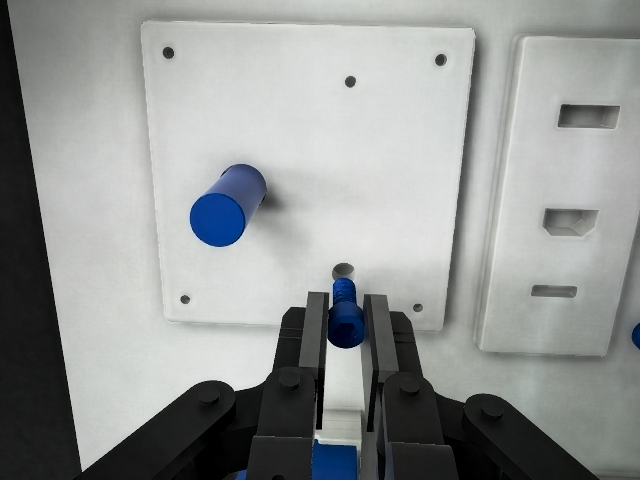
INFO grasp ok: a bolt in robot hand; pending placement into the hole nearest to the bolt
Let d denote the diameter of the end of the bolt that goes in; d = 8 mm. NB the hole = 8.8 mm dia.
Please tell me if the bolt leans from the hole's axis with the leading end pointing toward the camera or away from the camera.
toward

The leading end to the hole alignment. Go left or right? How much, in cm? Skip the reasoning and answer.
right, 0.01 cm
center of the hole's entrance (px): [344, 273]
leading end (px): [344, 286]
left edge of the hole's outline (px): [332, 274]
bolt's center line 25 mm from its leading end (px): [345, 326]
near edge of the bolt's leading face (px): [343, 276]
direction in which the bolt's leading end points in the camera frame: [0.02, -0.41, 0.91]
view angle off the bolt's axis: 30 deg
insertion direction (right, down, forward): [0.04, -0.32, 0.95]
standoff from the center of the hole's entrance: 1.20 cm
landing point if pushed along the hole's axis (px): [343, 273]
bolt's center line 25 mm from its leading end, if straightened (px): [344, 319]
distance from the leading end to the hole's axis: 0.01 cm
